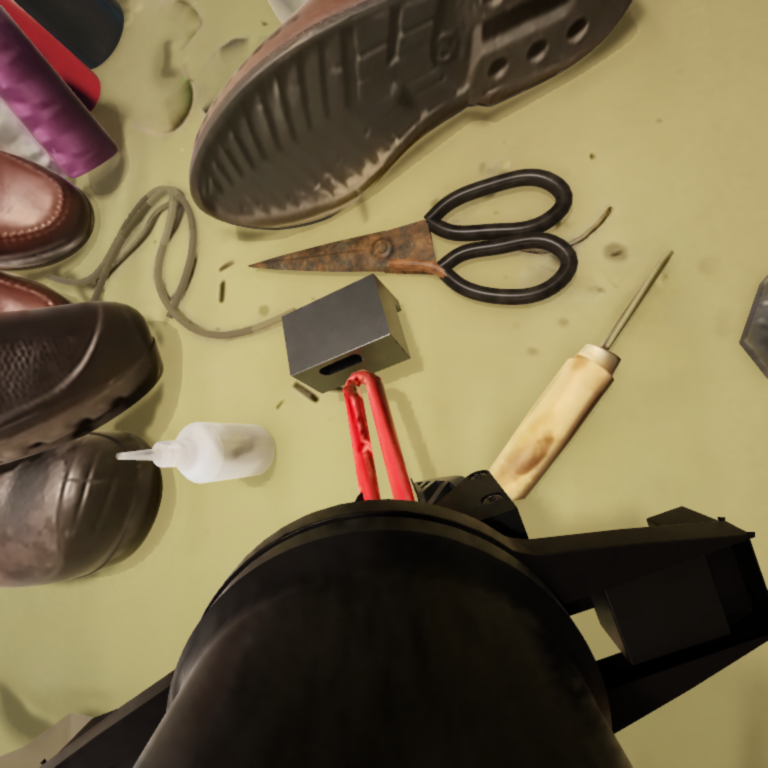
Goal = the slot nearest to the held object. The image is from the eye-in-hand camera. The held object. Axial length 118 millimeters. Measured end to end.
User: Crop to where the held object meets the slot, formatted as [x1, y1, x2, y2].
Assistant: [270, 300, 470, 500]
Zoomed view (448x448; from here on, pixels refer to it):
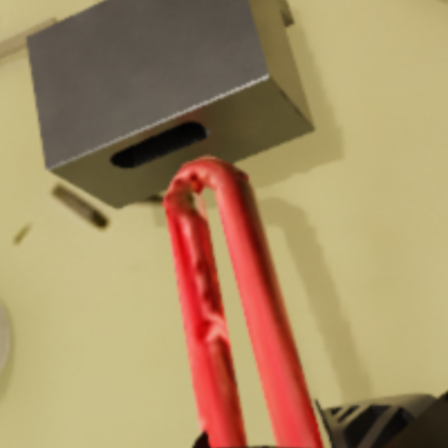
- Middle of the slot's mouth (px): x=157, y=146
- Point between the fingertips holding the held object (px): x=265, y=428
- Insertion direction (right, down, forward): [-0.23, -0.88, 0.41]
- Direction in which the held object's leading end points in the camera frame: [-0.20, -0.87, 0.45]
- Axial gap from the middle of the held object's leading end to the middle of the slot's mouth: 3 mm
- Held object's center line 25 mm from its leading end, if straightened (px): x=220, y=256
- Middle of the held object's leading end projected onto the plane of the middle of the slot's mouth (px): x=195, y=148
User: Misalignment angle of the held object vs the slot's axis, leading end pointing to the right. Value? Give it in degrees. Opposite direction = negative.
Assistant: +1
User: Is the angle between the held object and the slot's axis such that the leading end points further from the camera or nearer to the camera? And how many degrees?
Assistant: 3° further
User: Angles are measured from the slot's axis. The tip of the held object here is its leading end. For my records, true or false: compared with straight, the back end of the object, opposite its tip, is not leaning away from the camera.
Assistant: True
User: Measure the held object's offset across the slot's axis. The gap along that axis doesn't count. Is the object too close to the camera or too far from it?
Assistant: Too far
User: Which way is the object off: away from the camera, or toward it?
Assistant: away
